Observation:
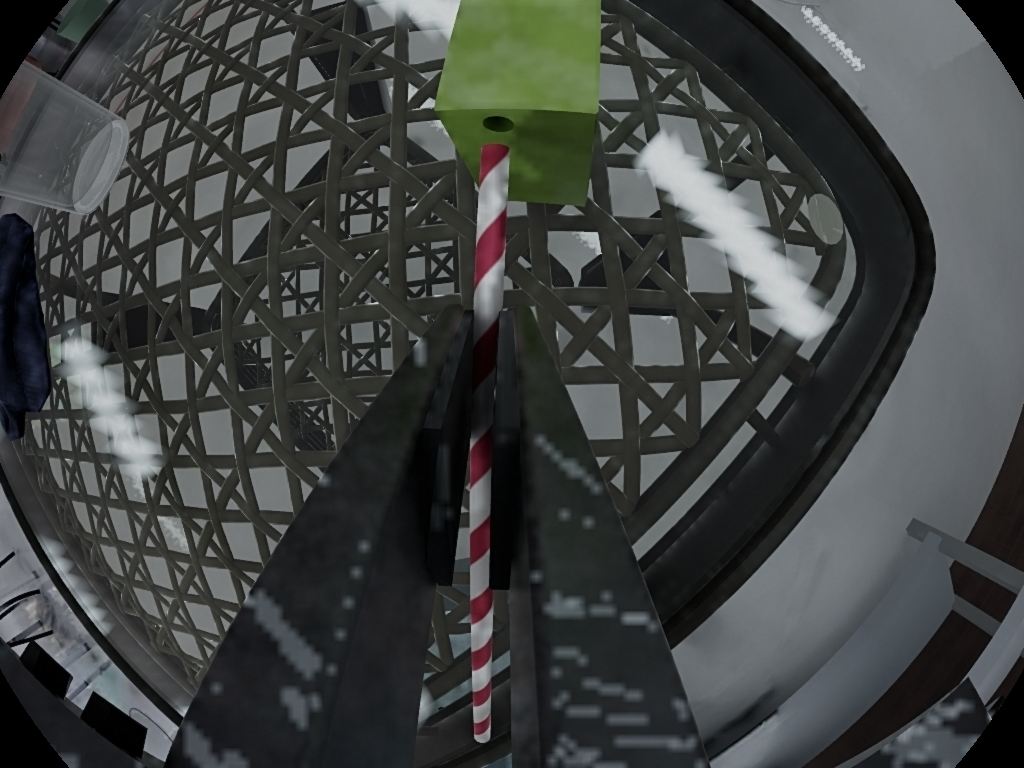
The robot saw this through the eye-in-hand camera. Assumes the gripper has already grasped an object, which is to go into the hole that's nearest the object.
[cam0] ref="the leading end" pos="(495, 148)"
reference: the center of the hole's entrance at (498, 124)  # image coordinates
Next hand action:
Tilt the object's back end 4.2° left and 5.4° towards the camera, pivoting on its leading end. Then guide it straight in.
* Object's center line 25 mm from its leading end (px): (490, 251)
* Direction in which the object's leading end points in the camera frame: [0.04, -0.98, -0.19]
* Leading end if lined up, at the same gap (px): (495, 147)
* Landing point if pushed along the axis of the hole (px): (498, 125)
